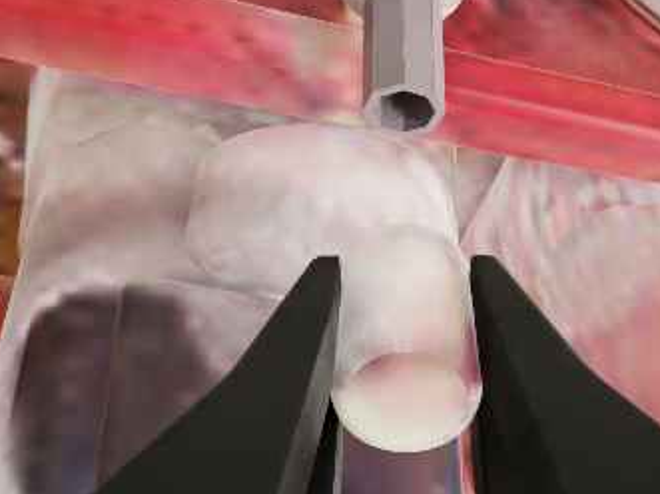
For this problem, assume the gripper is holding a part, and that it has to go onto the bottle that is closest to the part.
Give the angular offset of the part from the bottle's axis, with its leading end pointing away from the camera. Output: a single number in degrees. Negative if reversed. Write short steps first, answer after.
If it were straight, the part would be seen about 60° from end-on
It's seen about 32° from end-on
Its back end leans 60 - 32 = 28° closer to the camera, so its leading end points farther from the camera
Final answer: 28

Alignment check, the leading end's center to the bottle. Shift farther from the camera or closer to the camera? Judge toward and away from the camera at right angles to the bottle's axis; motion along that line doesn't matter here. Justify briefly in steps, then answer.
Leading end at (407, 274), bottle at (403, 112)
Gap along the axis ≈ 31.9 mm
Pushed straight on, it lands at (405, 89)
Its miss has a component of 22.3 px closer to the camera
Scale that way ≈ 4.4 px/mm
Offset = 22.3 / 4.4 = 5.1 mm
Final answer: Farther

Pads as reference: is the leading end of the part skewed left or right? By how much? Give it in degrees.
Right, 1°

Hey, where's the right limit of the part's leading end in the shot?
(470, 274)

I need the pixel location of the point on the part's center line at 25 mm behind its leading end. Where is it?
(406, 395)

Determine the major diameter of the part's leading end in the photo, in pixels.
126 px

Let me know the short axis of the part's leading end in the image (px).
106 px

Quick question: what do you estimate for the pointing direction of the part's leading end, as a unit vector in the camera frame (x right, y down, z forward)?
[-0.03, -0.56, 0.83]

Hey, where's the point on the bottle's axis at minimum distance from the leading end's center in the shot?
(405, 293)
